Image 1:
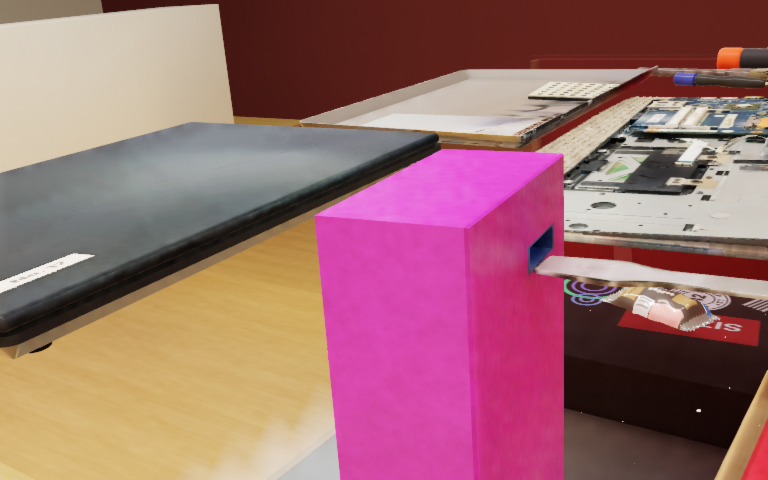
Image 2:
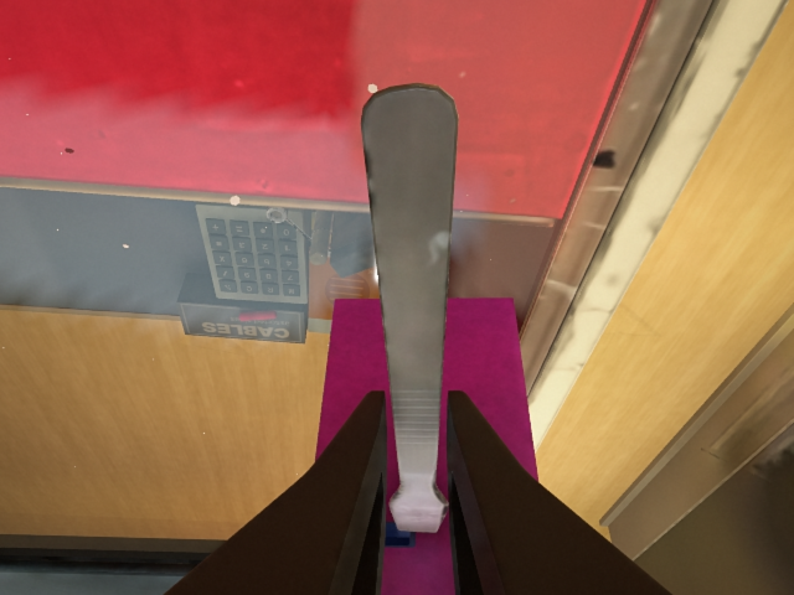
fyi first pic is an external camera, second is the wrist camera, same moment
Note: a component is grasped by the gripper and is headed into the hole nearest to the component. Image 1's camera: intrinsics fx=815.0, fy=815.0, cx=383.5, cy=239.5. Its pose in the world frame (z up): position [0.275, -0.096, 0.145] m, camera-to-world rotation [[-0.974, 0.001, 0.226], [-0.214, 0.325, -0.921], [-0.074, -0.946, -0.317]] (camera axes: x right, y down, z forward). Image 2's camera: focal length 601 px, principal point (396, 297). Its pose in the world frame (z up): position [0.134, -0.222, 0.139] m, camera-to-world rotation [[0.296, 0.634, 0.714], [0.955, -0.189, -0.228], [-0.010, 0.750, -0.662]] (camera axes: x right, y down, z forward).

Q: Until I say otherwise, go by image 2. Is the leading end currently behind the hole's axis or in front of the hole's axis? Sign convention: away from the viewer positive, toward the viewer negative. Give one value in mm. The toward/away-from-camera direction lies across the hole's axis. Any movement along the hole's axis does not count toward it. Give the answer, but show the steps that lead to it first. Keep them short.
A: Image 2: leading end at (418, 531), hole at (376, 534)
Image 1: leading end at (538, 263), hole at (541, 247)
Let g be the gap along the axis, d the offset away from image 2's camera, and s the offset to the right in image 2
s ≈ 10.6 mm
In image 2 it looks -1.3 mm out along the axis: 0.35 g + 0.93 d - 0.09 s = -1.3
In image 1 it looks -0.4 mm out along the axis: 0.96 g + 0.13 d - 0.25 s = -0.4
Solving: g = 2.5 mm, d = -1.3 mm
=> -1.3

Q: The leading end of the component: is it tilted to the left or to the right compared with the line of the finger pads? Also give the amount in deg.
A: 0 deg

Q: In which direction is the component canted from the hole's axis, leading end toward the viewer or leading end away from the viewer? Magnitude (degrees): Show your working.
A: If it were straight, the component would be seen about 20° from end-on
It's seen about 21° from end-on
Its tail end leans 21 - 20 = 1° away from the viewer, so its leading end points toward the viewer
=> 1 deg toward

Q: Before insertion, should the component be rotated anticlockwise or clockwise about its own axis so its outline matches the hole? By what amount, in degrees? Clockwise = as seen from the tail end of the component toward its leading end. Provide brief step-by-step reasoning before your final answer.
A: Across its leading end, its midline runs from (398, 530) to (437, 531)
Matched to the hole, that would run from (398, 531) to (437, 531)
So it's rolled about 1° clockwise
=> 1 deg anticlockwise

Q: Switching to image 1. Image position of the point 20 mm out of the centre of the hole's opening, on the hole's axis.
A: (631, 255)

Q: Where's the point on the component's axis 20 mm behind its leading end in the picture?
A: (633, 274)

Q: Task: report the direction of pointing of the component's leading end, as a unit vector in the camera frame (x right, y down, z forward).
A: [-0.89, -0.10, 0.45]

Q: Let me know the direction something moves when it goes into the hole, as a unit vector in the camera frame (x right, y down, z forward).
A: [-0.88, -0.08, 0.46]

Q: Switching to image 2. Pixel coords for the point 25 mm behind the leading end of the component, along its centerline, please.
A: (416, 488)

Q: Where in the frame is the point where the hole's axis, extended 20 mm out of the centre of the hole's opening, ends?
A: (371, 502)

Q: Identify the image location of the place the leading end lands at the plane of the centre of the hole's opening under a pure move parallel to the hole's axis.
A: (418, 534)

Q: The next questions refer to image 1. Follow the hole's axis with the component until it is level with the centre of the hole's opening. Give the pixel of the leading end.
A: (526, 262)

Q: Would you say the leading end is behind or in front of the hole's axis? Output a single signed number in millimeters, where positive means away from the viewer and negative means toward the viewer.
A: -10.1

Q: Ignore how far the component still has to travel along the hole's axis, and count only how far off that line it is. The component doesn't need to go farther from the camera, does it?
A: Yes, it does.
